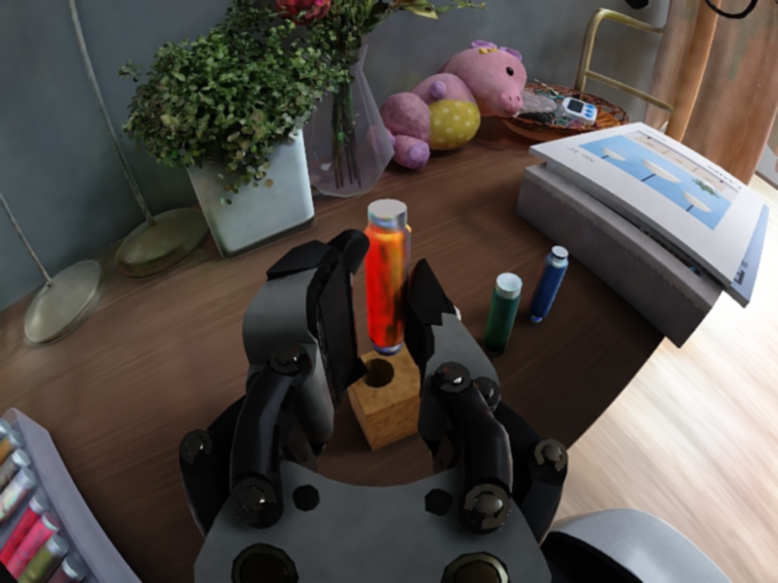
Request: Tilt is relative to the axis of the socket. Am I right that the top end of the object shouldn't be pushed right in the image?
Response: Yes

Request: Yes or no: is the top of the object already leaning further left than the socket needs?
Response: no

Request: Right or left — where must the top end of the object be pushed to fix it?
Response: It must be pushed to the left.

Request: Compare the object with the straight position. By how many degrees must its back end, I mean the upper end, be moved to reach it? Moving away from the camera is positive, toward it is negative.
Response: -6.9°

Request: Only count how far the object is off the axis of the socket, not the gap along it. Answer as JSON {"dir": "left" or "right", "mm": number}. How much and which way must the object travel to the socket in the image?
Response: {"dir": "left", "mm": 5.5}
